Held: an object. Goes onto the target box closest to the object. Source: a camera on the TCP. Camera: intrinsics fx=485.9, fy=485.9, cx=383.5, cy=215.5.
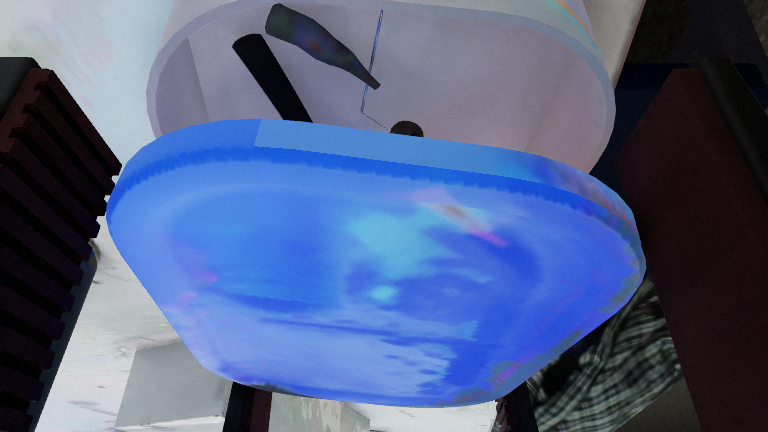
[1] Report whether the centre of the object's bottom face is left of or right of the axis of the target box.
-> left
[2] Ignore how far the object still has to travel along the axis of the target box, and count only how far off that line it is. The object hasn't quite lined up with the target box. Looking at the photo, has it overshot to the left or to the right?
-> It has overshot to the left.
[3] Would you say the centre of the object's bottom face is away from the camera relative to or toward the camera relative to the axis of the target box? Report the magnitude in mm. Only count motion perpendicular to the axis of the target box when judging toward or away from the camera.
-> away, 8 mm
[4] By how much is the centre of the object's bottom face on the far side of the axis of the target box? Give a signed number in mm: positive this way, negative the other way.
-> +8
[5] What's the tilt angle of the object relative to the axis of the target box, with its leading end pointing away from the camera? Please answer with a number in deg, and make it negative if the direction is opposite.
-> -1
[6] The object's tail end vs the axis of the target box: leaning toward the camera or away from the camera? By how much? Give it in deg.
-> away, 1°
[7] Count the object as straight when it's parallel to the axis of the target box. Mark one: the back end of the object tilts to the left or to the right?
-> left
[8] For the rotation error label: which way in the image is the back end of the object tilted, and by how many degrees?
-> Left, 5°
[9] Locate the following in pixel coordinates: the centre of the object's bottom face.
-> (365, 316)
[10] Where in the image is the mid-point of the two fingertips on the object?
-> (368, 60)
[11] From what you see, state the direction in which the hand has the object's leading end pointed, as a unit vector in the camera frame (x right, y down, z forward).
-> [0.08, -0.83, 0.55]
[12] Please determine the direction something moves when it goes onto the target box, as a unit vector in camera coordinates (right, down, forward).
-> [-0.01, -0.83, 0.56]
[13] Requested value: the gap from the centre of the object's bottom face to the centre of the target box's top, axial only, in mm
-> 20 mm
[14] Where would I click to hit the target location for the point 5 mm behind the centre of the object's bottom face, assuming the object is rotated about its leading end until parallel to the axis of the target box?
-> (364, 335)
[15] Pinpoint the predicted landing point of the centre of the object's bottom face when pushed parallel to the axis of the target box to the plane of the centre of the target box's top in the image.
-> (366, 246)
